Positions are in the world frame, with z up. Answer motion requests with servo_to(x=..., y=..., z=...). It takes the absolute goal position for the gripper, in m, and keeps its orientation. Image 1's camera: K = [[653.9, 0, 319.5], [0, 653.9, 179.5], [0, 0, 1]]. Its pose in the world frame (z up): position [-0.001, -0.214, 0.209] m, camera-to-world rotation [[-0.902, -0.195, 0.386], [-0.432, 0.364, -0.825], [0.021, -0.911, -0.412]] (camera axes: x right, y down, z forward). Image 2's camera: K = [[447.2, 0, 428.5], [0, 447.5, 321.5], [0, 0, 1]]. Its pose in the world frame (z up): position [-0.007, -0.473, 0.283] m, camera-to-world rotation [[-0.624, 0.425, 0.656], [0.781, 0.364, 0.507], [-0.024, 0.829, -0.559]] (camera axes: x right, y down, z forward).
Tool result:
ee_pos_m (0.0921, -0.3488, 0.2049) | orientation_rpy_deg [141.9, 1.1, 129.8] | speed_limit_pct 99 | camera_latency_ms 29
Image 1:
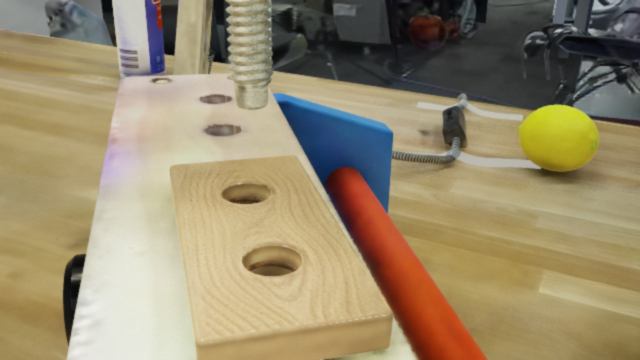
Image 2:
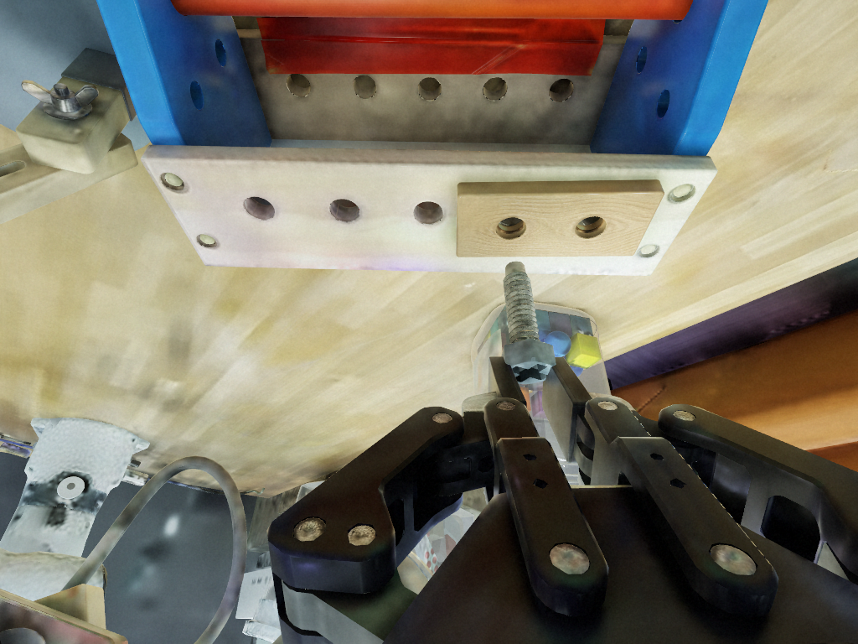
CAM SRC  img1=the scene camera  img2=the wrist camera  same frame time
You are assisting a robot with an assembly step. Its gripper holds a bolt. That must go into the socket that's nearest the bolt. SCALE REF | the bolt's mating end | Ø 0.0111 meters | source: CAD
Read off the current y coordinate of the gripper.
-0.3488 m
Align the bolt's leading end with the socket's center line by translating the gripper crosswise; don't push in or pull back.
servo_to(x=0.0933, y=-0.3469, z=0.2049)
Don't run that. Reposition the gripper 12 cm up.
servo_to(x=0.0921, y=-0.3488, z=0.3249)
